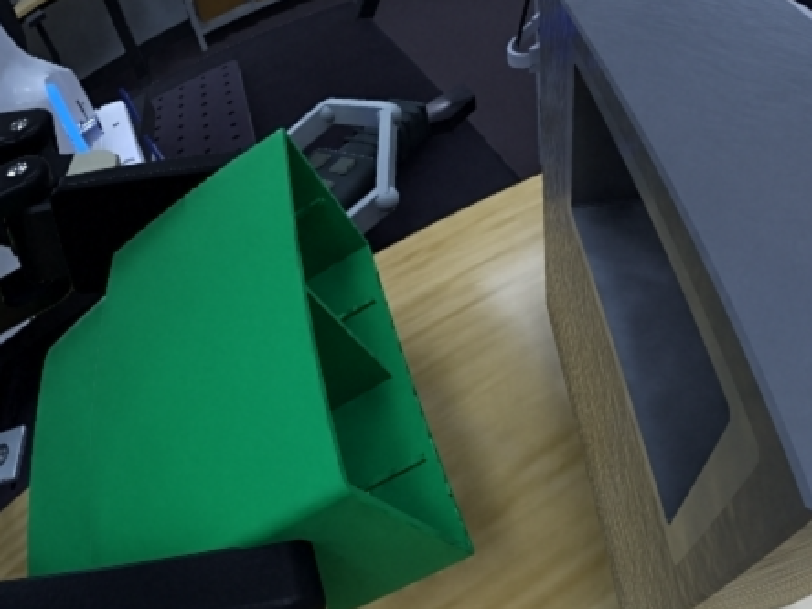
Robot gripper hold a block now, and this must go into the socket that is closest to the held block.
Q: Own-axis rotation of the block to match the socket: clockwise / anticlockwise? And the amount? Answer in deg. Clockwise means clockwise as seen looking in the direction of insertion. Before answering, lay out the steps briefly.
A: Across its leading end, its midline runs from (329, 189) to (425, 531)
Matched to the socket, that would run from (330, 190) to (424, 530)
So it's rolled about 0°
Answer: 0°
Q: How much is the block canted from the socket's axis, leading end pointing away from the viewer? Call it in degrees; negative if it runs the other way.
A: -2
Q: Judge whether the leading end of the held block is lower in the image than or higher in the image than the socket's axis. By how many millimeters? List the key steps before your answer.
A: Leading end at (359, 317), socket at (621, 270)
Gap along the axis ≈ 36.3 mm
Pushed straight in, it lands at (625, 272)
Its miss has a component of 2.5 px toward the bottom of the picture
Scale that way ≈ 7.21 px/mm
Offset = 2.5 / 7.21 = 0.3 mm
Answer: 0.3 mm lower
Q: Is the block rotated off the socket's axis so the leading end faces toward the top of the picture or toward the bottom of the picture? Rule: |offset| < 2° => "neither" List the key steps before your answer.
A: Leading end at (359, 317)
50 mm back along its center line: (121, 473)
If it were straight, that would be at (80, 385)
The difference has a component of 96.6 px toward the bottom of the picture
At about 6.23 px/mm, that's 96.6 / 6.23 = 15.5 mm
Its tail end leans asin(15.5 / 50) = 18° that way, so its leading end points toward the top of the picture
Answer: up
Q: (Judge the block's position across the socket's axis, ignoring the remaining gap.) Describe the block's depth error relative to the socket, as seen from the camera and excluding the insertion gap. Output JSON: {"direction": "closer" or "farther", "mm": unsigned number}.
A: {"direction": "closer", "mm": 2.0}
